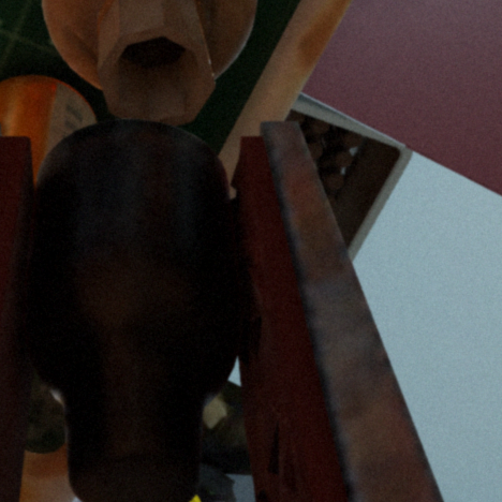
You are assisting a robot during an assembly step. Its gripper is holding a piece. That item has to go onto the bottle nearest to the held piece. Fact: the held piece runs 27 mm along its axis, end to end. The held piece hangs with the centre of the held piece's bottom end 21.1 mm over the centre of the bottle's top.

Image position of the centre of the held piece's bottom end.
[131, 184]

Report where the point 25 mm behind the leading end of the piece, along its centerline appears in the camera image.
[132, 457]

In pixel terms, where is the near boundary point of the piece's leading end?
[125, 115]

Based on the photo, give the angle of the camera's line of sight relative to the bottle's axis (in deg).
29°

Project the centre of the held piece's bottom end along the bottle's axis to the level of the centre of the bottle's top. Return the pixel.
[129, 82]

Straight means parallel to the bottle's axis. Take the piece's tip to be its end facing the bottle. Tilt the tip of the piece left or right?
Left

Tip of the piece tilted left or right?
Right

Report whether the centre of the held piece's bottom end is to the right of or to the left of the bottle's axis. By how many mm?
left, 3.5 mm

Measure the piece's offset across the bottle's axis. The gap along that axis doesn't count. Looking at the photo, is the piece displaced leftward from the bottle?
Yes

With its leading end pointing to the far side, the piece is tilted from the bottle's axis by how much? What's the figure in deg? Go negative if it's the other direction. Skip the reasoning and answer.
-15

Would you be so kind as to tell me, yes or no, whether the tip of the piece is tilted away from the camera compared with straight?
No

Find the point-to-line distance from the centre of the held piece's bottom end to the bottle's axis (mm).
3.5 mm
